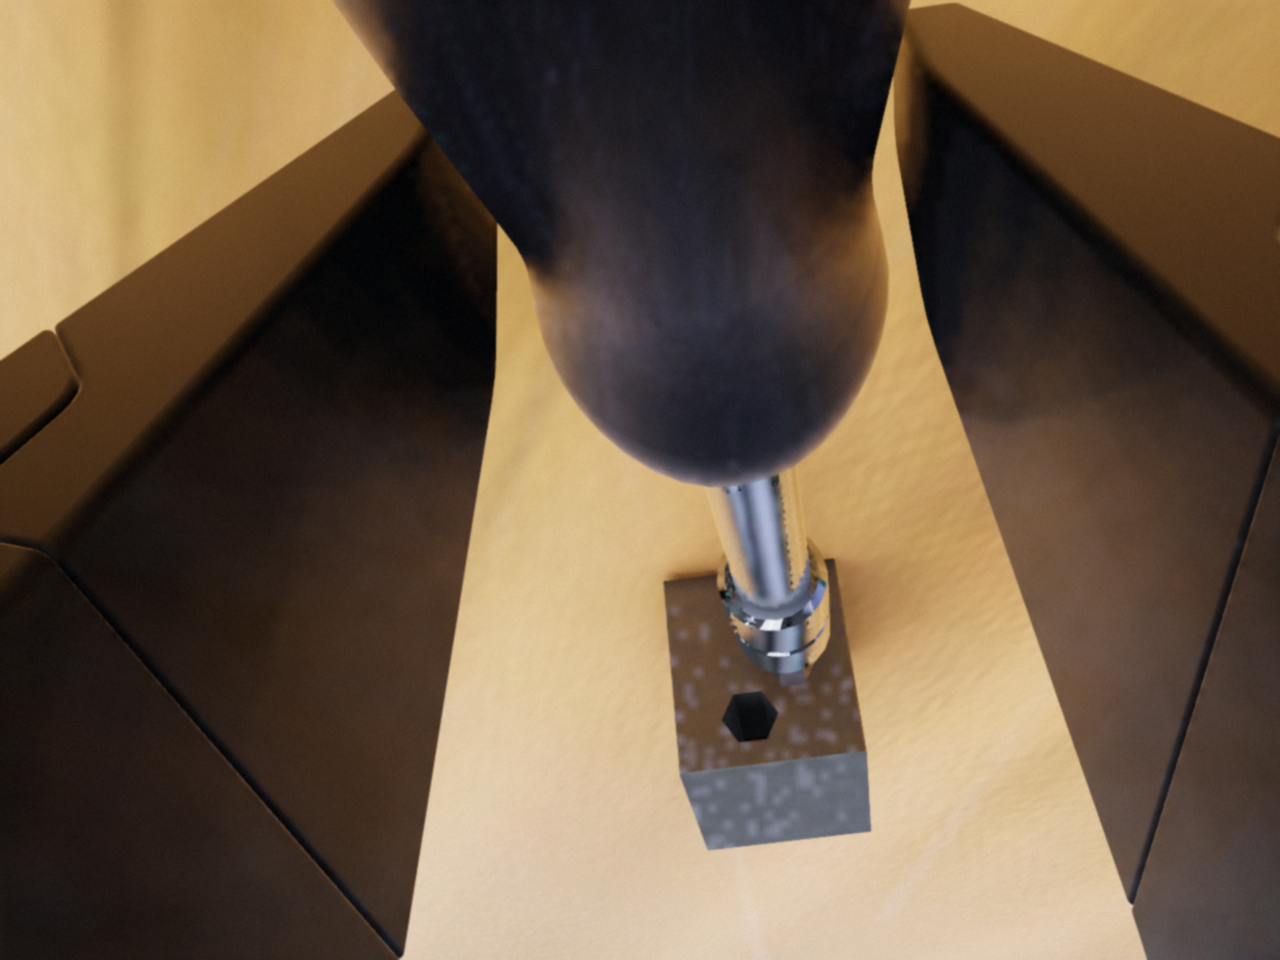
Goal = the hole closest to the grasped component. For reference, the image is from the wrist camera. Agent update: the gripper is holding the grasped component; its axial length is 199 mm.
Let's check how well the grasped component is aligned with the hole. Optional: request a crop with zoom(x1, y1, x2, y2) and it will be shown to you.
zoom(650, 540, 960, 850)
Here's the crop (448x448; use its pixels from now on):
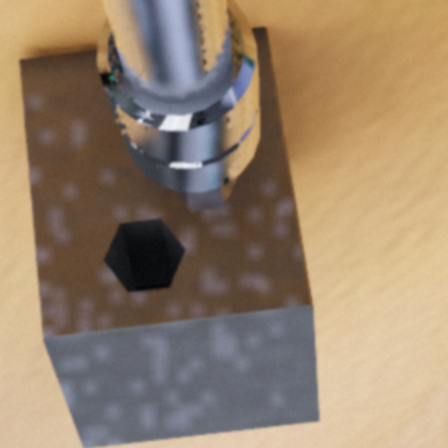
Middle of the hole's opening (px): (144, 254)
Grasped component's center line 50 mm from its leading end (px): (173, 39)
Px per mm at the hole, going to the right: 9.0
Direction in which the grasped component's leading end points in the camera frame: [0.15, 0.36, 0.92]
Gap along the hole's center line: 16 mm
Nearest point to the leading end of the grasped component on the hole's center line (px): (130, 193)
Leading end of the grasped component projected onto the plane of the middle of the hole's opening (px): (213, 244)
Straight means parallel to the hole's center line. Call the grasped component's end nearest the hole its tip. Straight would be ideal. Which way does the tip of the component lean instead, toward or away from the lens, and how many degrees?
Away from the lens, 11°
